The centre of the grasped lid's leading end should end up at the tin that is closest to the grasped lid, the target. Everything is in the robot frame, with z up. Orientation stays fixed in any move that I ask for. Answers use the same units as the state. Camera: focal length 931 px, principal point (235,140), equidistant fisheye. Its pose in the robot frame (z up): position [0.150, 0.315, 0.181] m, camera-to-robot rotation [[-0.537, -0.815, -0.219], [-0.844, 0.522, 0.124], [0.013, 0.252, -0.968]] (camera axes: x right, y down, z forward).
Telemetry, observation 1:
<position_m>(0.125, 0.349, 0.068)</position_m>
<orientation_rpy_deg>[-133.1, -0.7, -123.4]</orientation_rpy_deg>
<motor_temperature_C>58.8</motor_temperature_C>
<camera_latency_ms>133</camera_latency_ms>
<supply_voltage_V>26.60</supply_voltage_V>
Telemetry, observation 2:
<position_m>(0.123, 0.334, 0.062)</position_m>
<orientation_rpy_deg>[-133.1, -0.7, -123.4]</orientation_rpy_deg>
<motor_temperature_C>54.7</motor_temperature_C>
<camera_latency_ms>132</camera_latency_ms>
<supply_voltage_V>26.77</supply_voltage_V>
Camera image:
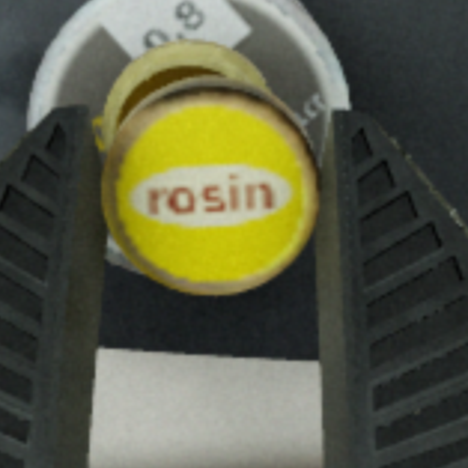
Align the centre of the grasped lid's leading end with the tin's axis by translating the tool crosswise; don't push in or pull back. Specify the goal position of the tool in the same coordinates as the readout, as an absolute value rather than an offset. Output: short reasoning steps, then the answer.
Now at (0.123, 0.334, 0.062)
Move by (0.003, 0.003, 0.000)
x: 0.123 + 0.003 = 0.126
y: 0.334 + 0.003 = 0.337
z: 0.062 + 0.000 = 0.062
Answer: (0.126, 0.337, 0.062)
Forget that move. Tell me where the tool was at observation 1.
(0.125, 0.349, 0.068)
